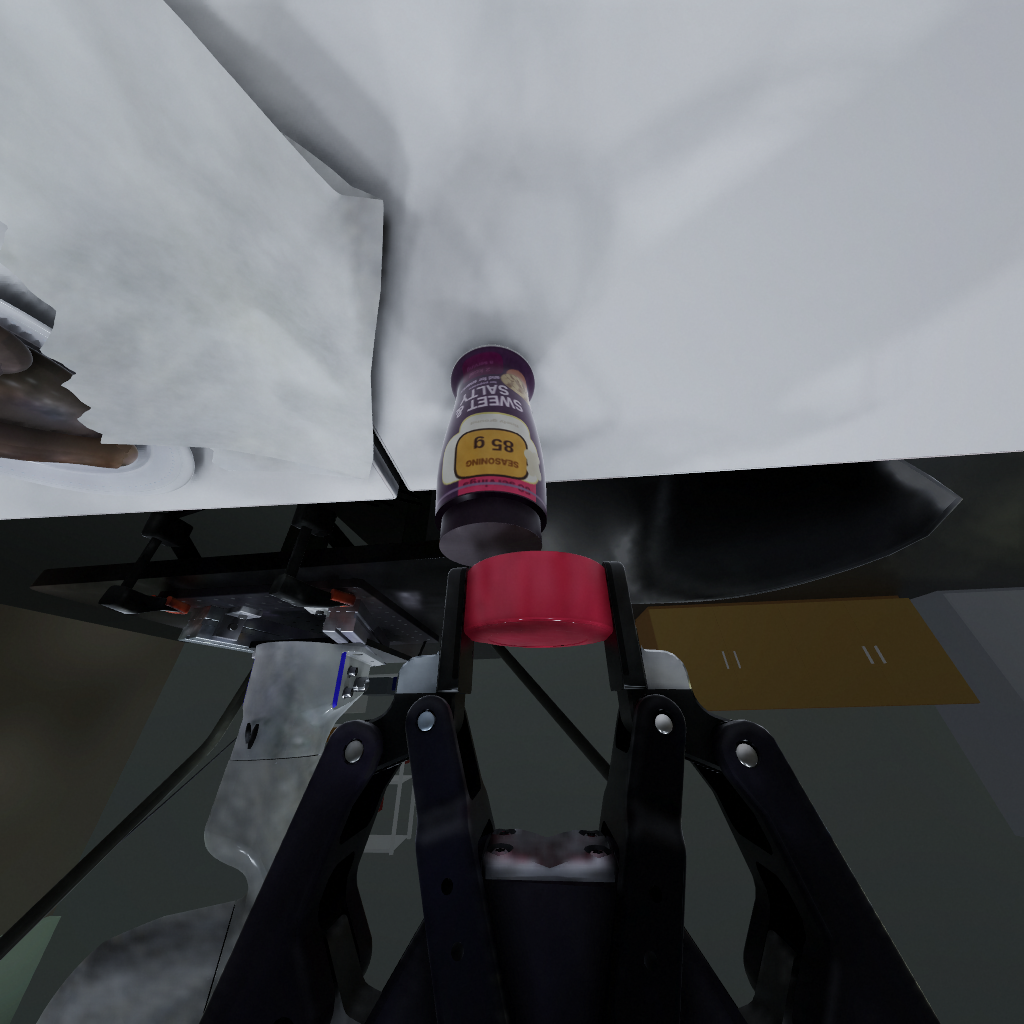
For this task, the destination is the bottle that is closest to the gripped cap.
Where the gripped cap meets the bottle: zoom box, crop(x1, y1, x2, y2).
crop(280, 370, 670, 760)
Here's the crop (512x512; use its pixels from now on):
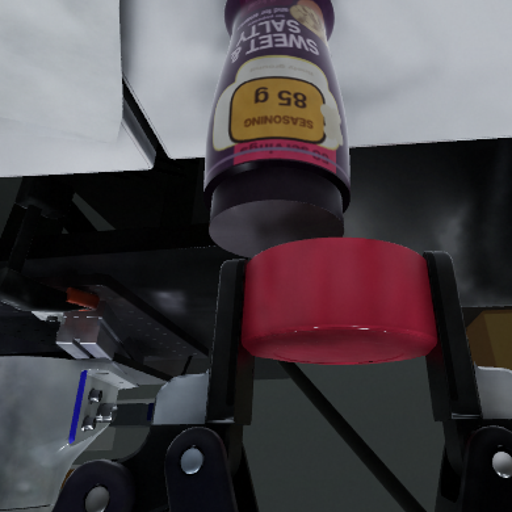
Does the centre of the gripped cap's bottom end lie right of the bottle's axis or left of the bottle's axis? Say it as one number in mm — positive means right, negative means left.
+16.9
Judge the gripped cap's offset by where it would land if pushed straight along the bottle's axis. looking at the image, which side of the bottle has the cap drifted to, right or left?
right
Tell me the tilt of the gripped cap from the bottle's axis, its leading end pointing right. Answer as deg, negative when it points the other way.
+2
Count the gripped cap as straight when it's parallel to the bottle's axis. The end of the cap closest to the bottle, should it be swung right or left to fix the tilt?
It should be swung left.
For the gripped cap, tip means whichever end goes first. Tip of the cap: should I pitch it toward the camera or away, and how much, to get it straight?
Away, 2°
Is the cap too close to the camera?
Yes.
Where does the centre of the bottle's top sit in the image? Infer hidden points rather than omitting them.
(277, 234)
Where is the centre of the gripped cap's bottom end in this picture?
(335, 273)
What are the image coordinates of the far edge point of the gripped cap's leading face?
(331, 298)
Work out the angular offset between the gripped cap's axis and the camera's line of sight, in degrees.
71
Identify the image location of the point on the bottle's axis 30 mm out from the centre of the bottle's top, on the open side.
(275, 332)
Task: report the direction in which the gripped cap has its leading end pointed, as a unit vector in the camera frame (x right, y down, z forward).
[0.01, -0.86, 0.51]
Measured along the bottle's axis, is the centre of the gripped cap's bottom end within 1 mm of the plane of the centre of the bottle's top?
no
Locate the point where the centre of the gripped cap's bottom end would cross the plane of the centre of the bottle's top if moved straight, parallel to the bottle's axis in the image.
(332, 220)
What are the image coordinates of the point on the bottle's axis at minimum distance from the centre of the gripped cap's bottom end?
(276, 285)
